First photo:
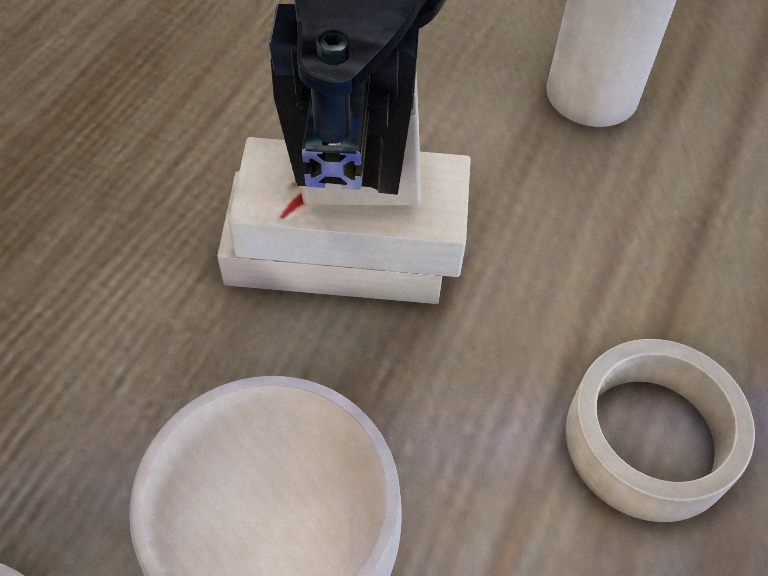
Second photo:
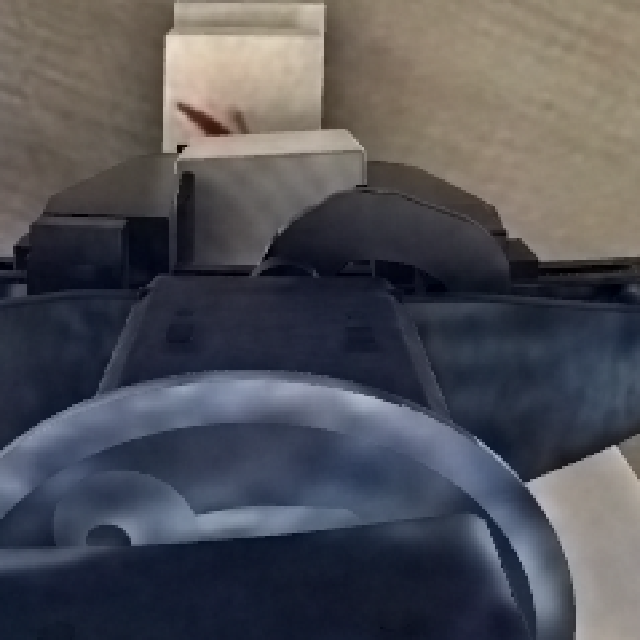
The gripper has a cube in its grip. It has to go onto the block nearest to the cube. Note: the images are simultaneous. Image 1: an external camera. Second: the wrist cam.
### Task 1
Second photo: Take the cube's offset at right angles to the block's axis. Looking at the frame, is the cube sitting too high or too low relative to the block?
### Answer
Too low

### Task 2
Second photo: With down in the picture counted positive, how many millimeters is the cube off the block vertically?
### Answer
2 mm

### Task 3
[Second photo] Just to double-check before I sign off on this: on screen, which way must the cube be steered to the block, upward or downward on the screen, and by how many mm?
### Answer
Upward, 2 mm

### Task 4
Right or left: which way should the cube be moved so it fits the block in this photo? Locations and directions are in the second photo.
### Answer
left

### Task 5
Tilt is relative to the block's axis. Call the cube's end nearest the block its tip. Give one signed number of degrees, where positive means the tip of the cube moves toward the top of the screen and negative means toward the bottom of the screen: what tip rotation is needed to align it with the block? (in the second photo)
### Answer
5

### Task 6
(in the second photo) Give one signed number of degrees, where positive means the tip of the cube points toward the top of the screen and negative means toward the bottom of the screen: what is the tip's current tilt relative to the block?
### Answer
-5

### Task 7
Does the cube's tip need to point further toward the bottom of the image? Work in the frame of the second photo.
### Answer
No

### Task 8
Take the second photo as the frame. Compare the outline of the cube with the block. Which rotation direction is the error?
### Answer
Counterclockwise
